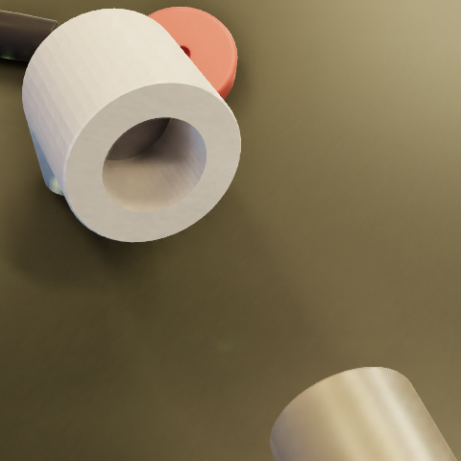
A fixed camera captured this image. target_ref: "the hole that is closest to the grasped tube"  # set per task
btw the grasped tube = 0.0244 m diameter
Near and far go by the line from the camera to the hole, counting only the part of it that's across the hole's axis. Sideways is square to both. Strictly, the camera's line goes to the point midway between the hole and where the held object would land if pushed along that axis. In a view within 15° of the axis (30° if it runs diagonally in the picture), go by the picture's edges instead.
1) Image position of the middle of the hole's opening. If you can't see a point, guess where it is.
(155, 166)

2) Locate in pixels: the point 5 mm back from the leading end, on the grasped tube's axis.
(355, 444)

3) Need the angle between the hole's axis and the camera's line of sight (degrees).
38

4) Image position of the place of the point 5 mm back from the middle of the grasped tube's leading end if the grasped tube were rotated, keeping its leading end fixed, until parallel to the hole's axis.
(357, 442)

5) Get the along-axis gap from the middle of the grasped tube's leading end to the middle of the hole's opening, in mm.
103.6

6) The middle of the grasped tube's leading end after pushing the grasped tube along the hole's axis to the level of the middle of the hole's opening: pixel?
(134, 109)

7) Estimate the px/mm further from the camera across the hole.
3.2

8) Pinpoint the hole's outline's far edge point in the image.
(178, 201)

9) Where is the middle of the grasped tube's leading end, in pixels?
(342, 419)

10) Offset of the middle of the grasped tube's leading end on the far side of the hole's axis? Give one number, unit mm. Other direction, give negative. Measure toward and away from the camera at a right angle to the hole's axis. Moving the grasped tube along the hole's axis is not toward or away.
-17.6

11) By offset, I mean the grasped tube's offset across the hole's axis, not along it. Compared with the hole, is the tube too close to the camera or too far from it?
Too close

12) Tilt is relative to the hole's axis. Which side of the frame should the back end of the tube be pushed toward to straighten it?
Right

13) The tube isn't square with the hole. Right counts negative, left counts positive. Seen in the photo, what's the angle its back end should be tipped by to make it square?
-6°

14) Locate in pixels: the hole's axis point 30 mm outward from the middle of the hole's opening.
(199, 235)

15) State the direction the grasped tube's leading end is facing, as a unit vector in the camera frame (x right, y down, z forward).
[-0.29, -0.63, 0.72]

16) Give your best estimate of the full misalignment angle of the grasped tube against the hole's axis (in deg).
6
